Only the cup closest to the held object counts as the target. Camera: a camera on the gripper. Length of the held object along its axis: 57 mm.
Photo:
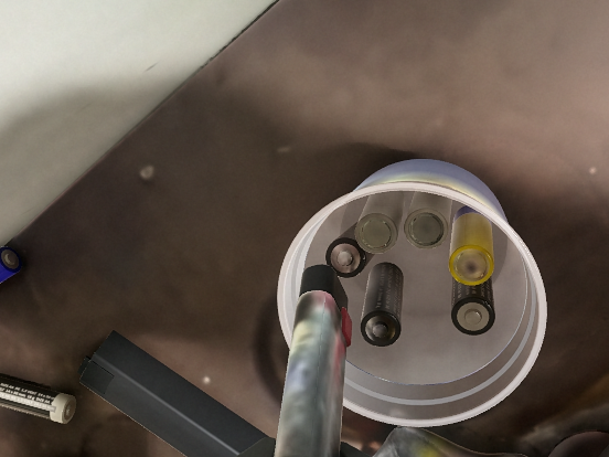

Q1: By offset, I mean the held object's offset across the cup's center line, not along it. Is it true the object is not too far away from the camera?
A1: Yes
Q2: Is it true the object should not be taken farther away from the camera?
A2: No
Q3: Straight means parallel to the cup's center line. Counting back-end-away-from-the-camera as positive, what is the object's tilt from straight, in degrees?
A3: 18 degrees
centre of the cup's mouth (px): (404, 311)
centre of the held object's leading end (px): (325, 286)
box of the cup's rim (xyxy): [284, 190, 538, 420]
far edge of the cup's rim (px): (366, 411)
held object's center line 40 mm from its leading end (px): (312, 413)
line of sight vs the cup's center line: 25°
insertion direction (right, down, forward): [0.28, -0.31, 0.91]
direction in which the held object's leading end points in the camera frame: [0.14, -0.63, 0.76]
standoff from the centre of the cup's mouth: 35.2 mm
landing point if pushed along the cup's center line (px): (348, 243)
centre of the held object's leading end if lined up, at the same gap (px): (391, 366)
